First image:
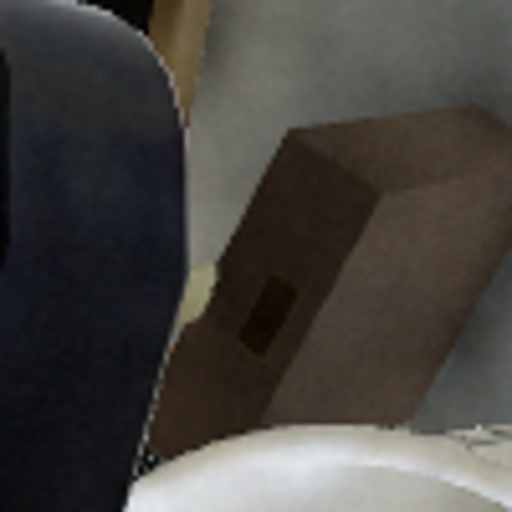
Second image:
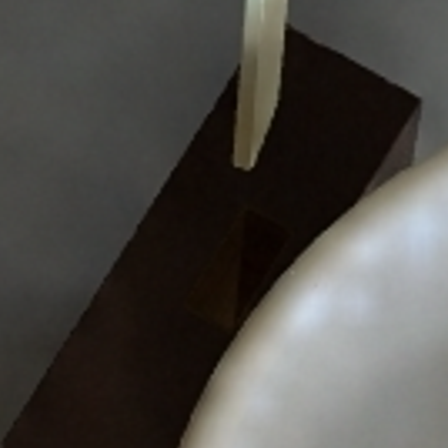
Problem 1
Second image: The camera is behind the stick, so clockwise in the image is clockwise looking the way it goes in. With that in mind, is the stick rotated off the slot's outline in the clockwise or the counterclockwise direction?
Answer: It's rotated off in the counterclockwise direction.
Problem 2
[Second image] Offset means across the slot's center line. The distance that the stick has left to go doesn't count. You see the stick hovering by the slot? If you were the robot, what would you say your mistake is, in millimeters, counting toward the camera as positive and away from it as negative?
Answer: -5 mm
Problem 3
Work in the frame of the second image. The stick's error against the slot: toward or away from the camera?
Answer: Away
